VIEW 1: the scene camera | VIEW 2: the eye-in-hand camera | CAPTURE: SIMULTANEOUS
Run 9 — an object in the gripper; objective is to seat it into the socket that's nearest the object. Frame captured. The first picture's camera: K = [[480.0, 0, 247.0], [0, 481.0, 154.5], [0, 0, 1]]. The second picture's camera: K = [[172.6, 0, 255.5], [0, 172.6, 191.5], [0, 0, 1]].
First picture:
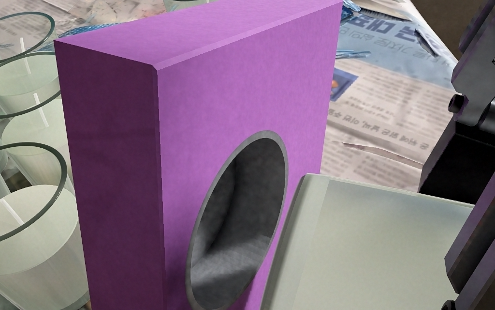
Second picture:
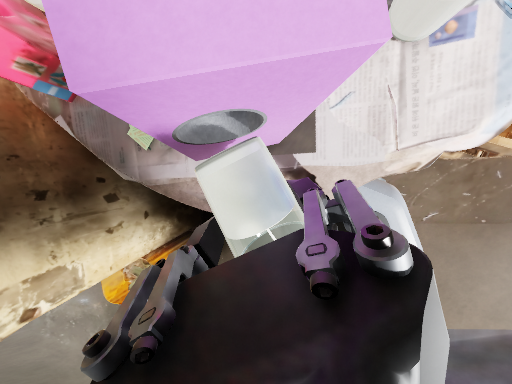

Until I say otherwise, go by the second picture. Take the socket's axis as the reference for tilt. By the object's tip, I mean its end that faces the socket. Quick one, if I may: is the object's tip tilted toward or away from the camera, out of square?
Toward
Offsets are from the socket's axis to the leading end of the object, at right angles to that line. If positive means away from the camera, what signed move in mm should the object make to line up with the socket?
-3.6 mm
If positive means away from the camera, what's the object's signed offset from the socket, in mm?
+3.6 mm
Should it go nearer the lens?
Yes
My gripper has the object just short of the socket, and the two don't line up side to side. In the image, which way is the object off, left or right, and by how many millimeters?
Left, 0.7 mm
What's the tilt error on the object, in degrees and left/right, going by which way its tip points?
14° left
